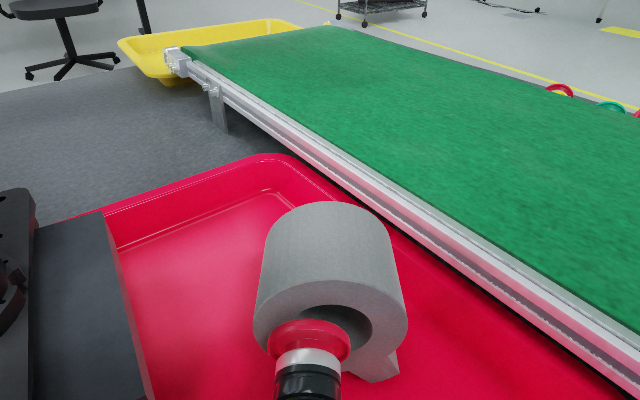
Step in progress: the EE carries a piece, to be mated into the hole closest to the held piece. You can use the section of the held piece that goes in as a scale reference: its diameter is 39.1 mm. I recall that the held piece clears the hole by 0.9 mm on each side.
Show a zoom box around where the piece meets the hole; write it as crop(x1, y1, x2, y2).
crop(160, 180, 380, 400)
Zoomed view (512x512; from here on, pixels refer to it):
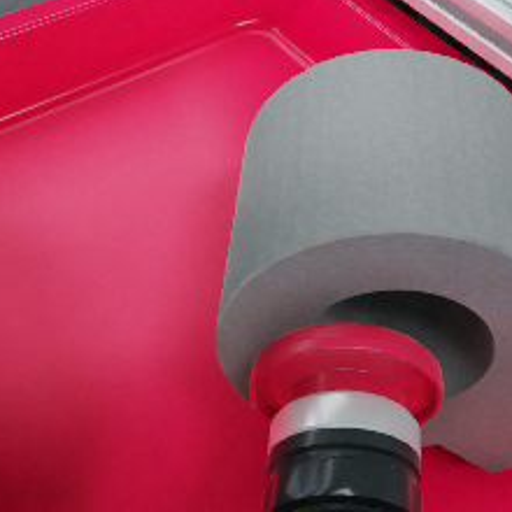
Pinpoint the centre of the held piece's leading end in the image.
(347, 362)
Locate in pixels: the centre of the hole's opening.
(395, 353)
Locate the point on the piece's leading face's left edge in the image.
(262, 360)
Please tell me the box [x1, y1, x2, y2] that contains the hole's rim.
[297, 290, 494, 408]
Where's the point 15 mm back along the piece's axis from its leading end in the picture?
(345, 433)
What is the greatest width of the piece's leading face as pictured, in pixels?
170
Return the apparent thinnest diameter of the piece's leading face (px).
87
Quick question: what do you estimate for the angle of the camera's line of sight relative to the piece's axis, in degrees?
60.9
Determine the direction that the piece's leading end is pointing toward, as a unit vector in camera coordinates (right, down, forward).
[0.01, -0.66, 0.75]
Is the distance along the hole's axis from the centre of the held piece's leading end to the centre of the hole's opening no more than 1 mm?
Yes
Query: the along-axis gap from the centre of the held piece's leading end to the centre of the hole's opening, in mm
0.9
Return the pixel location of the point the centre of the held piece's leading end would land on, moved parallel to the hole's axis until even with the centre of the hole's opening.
(347, 358)
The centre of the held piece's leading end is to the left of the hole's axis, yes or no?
Yes
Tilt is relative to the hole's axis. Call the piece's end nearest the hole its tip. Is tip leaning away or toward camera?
toward
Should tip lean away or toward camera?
away
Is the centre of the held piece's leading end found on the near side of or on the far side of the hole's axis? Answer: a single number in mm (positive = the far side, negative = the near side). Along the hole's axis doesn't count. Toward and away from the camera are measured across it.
1.7
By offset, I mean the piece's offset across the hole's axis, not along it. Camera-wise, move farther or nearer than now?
Nearer
